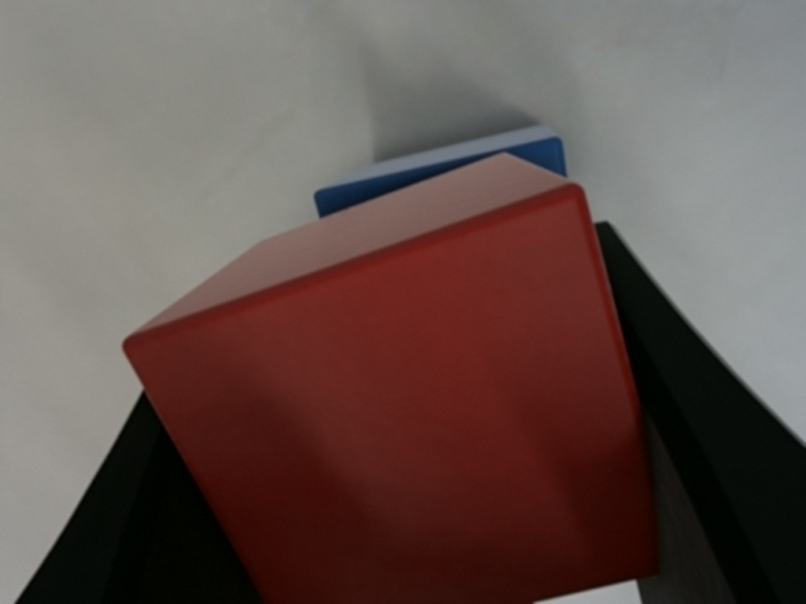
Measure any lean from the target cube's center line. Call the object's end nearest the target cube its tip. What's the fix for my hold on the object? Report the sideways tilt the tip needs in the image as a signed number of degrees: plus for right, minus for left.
7°
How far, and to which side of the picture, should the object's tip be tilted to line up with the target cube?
7° to the right
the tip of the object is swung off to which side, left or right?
left
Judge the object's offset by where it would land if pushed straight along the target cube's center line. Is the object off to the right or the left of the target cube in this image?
The left
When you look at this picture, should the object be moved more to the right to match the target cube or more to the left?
right
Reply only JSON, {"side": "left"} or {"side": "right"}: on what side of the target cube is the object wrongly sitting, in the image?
{"side": "left"}
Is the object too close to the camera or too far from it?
Too far
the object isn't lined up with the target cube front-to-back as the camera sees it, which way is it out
back, away from the camera
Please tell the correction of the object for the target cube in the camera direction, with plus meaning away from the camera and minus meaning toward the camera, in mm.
-4.5 mm
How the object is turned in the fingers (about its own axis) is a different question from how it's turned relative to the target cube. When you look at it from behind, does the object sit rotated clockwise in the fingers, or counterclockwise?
counterclockwise
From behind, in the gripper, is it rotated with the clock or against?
against
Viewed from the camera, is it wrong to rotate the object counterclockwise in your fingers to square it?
Yes
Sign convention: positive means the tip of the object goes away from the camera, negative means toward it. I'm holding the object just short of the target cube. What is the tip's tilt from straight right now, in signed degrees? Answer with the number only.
5
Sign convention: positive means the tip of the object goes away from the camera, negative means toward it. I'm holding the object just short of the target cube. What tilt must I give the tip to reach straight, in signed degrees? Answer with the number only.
-5
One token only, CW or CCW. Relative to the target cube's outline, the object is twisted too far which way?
CCW
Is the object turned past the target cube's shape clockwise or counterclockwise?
counterclockwise
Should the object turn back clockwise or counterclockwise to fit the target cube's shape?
clockwise
